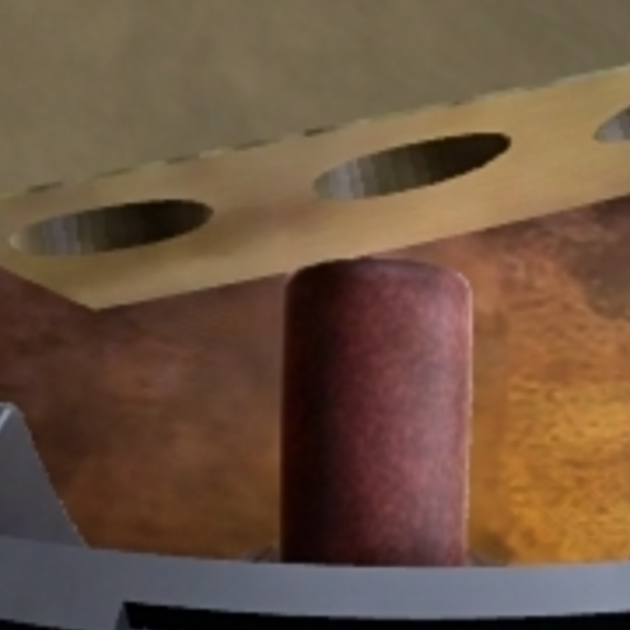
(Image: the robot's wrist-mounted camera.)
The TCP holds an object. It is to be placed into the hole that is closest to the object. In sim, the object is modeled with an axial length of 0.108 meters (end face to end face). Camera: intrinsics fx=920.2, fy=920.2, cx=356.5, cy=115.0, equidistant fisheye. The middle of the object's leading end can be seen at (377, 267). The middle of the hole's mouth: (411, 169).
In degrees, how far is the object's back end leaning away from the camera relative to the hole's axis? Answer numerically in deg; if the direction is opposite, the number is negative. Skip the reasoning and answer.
-1
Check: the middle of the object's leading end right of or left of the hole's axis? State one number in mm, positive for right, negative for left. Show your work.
Leading end at (377, 267), hole at (411, 169)
Gap along the axis ≈ 13.9 mm
Pushed straight in, it lands at (360, 191)
Its miss has a component of 55.0 px left
Scale that way ≈ 5.81 px/mm
Offset = 55.0 / 5.81 = 9.5 mm
Answer: -9.5
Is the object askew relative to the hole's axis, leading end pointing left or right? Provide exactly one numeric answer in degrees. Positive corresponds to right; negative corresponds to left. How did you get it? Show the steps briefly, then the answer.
Leading end at (377, 267)
30 mm back along its center line: (374, 441)
If it were straight, that would be at (417, 436)
The difference has a component of 42.8 px left
At about 5.94 px/mm, that's 42.8 / 5.94 = 7.2 mm
Its back end leans asin(7.2 / 30) = 14° that way, so its leading end points right
Answer: 14
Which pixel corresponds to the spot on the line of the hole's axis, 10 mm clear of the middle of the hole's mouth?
(425, 226)
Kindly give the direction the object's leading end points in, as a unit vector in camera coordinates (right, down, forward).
[0.02, -0.95, 0.31]
